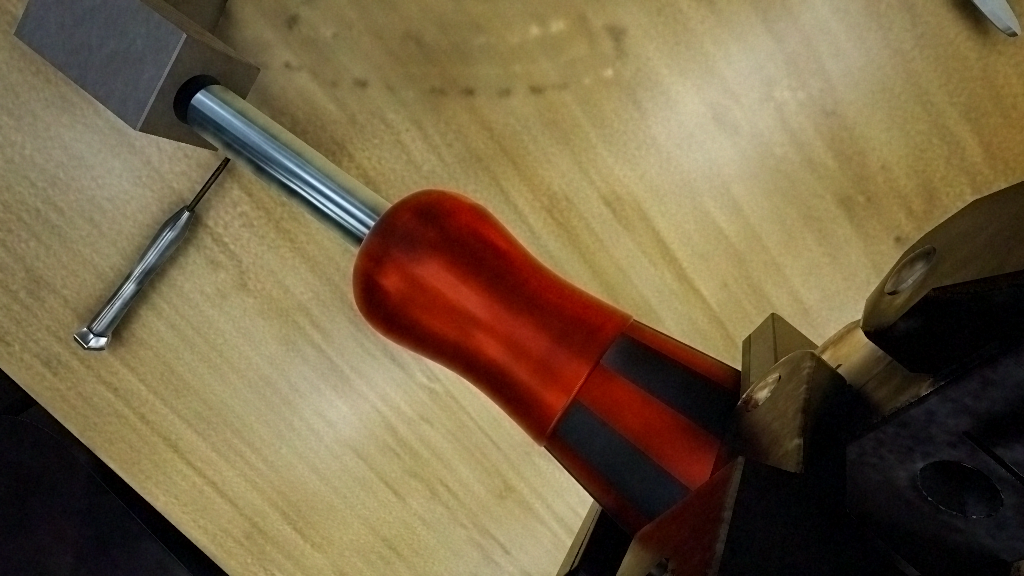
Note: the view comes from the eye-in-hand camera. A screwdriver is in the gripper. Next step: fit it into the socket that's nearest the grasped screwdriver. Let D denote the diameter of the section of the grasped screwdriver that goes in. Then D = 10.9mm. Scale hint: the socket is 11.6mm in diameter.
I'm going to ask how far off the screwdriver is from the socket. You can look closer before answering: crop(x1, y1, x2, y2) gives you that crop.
crop(80, 0, 320, 240)
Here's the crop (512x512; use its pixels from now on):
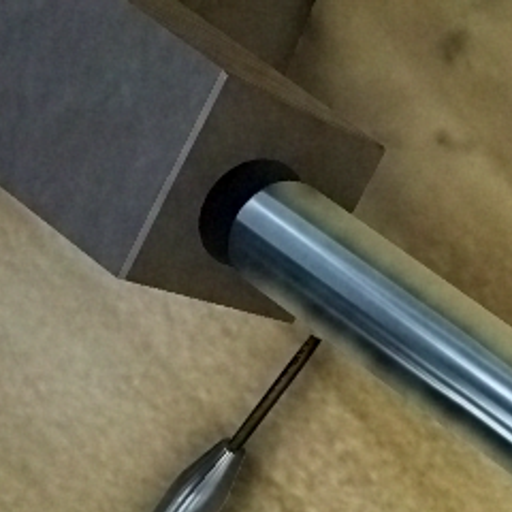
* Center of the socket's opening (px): [254, 214]
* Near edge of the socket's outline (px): [214, 184]
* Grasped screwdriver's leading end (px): [277, 232]
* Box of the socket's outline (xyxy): [198, 159, 305, 267]
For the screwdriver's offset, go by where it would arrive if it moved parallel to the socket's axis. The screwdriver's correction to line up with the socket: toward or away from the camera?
Away
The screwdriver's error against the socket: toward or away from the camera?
Toward
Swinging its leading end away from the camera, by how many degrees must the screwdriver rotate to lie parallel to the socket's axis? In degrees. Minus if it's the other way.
-1
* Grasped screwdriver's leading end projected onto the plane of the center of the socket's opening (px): [239, 203]
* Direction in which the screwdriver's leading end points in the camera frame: [-0.80, -0.56, 0.23]
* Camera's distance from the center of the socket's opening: 14.7 cm
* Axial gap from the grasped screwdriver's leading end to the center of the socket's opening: 5.3 mm
